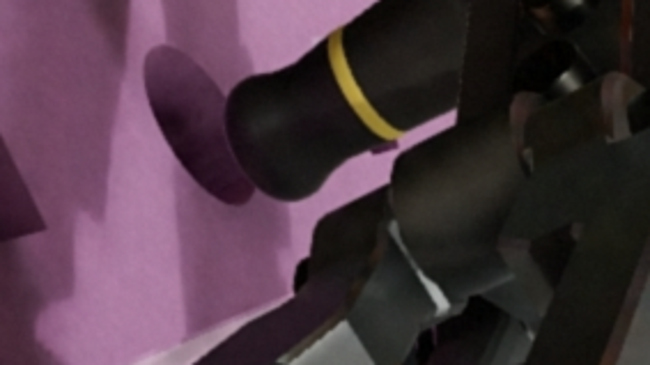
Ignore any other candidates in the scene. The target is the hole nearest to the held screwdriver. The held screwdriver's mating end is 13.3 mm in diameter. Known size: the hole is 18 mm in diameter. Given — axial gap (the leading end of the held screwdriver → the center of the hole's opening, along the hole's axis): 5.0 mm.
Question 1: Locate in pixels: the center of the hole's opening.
(200, 124)
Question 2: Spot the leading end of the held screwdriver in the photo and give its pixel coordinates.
(251, 153)
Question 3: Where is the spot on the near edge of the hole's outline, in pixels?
(167, 143)
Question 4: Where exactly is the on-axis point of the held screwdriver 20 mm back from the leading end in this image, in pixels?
(419, 52)
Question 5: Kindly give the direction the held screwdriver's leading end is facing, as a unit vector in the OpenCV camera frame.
[-0.82, 0.52, 0.23]
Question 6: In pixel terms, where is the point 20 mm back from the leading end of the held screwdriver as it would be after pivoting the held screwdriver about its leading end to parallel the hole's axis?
(420, 50)
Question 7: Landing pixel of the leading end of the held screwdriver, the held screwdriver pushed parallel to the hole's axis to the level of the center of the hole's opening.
(210, 177)
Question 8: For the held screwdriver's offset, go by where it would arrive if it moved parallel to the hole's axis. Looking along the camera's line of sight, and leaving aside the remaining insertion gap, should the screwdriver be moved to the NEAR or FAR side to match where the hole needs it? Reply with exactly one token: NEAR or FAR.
FAR
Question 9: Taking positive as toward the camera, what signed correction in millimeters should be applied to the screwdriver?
-4 mm
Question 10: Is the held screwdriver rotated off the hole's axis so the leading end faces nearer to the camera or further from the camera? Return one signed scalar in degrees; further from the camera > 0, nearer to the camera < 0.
1
